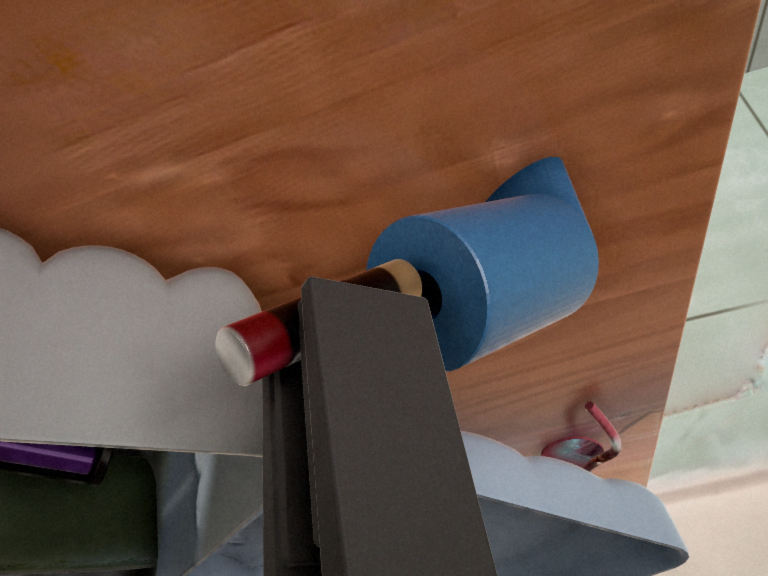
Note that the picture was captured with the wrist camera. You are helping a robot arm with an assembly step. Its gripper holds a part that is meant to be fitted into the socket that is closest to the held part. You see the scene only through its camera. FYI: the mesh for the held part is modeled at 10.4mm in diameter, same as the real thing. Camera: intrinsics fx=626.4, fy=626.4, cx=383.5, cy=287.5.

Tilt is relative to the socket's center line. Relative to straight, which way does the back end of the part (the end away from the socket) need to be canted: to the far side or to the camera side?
Camera side
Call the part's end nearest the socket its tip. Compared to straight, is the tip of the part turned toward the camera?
Yes
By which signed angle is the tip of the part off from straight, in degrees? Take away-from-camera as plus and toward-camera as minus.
-2°
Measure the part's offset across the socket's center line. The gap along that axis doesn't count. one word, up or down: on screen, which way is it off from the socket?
up
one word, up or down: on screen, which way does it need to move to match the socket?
down
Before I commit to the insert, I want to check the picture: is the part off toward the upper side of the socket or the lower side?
It's off toward the upper side in the picture.
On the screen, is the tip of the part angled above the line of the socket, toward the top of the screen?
Yes
